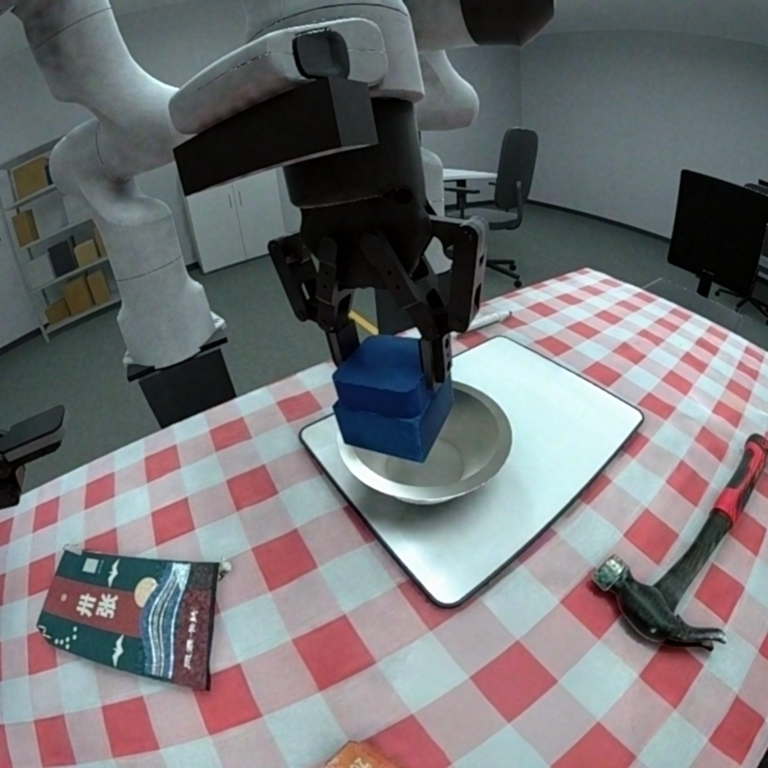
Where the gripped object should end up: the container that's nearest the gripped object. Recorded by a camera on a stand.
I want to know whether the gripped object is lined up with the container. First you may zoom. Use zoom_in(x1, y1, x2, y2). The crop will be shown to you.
zoom_in(180, 220, 540, 580)
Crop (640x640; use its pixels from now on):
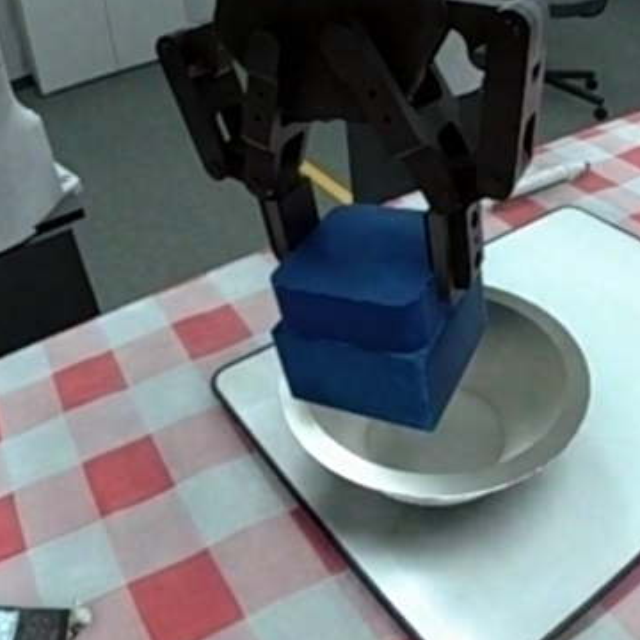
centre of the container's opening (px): x=435, y=369
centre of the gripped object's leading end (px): x=391, y=363
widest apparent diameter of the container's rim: 262 px
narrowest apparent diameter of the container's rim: 181 px
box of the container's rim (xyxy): [304, 291, 566, 474]
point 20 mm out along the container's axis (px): x=435, y=334
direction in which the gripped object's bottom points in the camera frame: [0.17, 0.80, 0.58]
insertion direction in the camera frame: [0.07, 0.81, 0.59]
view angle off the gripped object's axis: 48°
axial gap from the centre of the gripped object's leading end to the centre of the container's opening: 0.91 cm
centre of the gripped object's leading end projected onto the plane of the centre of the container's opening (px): x=392, y=379
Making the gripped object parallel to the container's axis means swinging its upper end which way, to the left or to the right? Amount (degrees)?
right, 6°
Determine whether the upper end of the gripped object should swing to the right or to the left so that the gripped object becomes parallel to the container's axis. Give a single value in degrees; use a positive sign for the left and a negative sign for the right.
-6
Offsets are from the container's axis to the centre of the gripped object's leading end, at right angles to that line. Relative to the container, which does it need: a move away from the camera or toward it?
away
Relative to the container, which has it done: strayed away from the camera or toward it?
toward
